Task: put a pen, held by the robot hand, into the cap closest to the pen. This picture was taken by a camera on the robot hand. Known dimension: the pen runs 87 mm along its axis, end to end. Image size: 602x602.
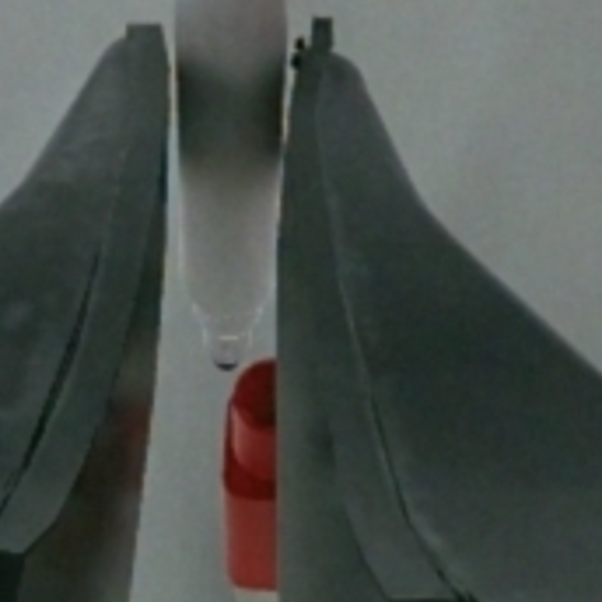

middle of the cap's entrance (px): (274, 394)
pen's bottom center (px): (227, 362)
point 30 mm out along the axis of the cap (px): (277, 231)
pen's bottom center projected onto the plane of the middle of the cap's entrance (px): (228, 412)
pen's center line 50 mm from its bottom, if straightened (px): (221, 41)
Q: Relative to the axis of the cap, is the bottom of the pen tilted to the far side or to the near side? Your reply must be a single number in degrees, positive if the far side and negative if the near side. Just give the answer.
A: 0
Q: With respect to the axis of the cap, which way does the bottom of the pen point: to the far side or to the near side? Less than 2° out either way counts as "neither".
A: neither
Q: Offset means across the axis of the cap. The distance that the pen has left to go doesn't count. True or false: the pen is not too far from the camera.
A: True
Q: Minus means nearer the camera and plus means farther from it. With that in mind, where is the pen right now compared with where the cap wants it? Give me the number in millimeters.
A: -2.1 mm
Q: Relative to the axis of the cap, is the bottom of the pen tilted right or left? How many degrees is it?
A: left, 1°
